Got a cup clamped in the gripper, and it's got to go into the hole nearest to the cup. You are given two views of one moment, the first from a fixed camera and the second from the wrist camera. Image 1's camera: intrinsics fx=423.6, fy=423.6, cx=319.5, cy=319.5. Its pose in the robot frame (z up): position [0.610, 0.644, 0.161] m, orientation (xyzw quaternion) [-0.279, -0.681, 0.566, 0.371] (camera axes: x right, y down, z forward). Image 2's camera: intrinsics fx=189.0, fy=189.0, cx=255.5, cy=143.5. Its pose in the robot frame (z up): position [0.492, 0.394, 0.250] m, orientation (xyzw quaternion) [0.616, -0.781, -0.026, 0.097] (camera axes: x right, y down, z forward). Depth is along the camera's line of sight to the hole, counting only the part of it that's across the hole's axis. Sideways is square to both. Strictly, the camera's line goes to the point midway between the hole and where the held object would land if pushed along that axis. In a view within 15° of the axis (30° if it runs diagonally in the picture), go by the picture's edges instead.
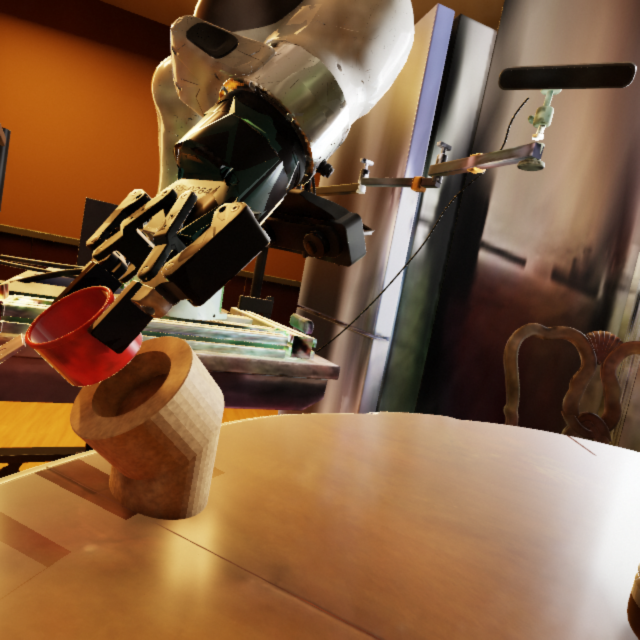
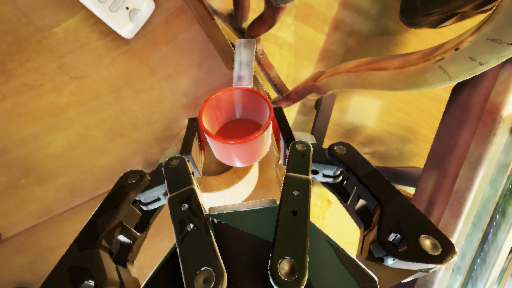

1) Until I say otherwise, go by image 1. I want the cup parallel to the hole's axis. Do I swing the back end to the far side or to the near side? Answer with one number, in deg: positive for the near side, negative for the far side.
-1
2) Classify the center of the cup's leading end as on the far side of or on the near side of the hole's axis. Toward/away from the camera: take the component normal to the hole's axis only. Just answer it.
far side
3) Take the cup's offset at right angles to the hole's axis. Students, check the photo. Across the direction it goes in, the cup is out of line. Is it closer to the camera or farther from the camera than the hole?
Farther
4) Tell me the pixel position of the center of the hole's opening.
(131, 381)
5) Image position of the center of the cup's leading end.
(105, 355)
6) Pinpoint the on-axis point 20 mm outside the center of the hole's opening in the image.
(111, 359)
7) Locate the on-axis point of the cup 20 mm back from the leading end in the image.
(85, 332)
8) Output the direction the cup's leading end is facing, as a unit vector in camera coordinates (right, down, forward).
[0.29, 0.73, 0.62]
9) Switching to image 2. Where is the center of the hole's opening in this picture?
(213, 150)
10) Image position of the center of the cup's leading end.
(241, 140)
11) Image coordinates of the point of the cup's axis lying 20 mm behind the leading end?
(238, 125)
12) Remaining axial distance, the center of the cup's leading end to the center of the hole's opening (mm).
10.7 mm
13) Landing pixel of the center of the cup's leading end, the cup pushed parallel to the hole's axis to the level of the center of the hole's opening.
(242, 147)
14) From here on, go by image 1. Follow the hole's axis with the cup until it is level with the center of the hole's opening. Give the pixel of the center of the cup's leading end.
(116, 367)
